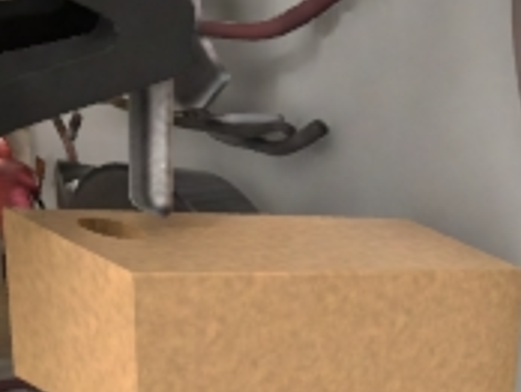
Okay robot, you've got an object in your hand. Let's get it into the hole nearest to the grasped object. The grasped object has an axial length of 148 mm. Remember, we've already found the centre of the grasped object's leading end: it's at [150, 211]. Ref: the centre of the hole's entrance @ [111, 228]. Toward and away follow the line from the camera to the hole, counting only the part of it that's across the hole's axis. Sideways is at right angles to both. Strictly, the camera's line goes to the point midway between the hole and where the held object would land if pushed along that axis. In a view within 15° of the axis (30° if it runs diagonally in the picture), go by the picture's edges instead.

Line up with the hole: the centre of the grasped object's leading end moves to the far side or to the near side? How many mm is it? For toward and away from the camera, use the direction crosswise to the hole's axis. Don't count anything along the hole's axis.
Hard to tell from this view: probably between 13.0 mm to the near side and 3.0 mm to the near side. A closer look or another angle would help.

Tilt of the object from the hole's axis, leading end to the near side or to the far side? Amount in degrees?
12° to the far side

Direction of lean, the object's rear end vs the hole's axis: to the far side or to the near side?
Near side
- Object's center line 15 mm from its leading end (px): [150, 141]
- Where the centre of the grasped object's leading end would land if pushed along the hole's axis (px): [150, 224]
